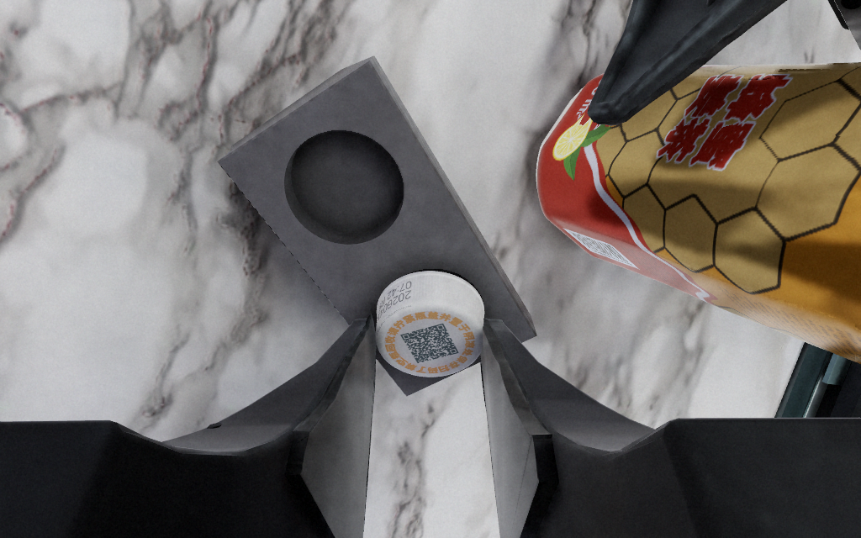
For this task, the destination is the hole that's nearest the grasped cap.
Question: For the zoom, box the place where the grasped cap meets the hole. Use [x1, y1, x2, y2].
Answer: [300, 180, 540, 420]
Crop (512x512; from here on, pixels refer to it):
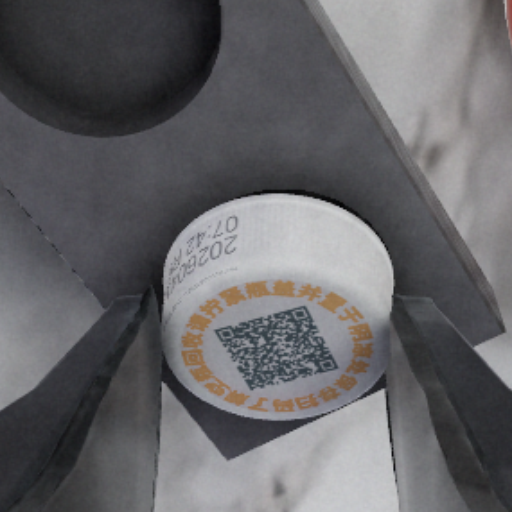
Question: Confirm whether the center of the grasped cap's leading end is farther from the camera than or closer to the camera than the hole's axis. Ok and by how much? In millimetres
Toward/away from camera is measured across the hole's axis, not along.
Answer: 4.1 mm closer
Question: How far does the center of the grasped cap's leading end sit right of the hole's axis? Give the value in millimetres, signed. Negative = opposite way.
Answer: -0.6
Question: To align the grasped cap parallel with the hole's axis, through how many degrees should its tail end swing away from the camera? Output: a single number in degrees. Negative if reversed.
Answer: -11
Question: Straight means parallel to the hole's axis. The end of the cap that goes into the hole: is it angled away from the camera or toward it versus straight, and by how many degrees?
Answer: Toward the camera, 11°
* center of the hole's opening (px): (282, 287)
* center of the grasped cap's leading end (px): (278, 280)
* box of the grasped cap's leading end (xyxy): [164, 192, 392, 357]
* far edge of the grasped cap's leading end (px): (279, 358)
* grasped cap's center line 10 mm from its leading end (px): (277, 334)
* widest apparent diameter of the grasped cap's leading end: 229 px
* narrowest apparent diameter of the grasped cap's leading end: 166 px
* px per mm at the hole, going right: 7.1
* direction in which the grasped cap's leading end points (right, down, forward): [0.01, -0.63, 0.78]
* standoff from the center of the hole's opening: 4.5 mm
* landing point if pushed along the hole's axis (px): (278, 263)
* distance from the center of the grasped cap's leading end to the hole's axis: 4.1 mm
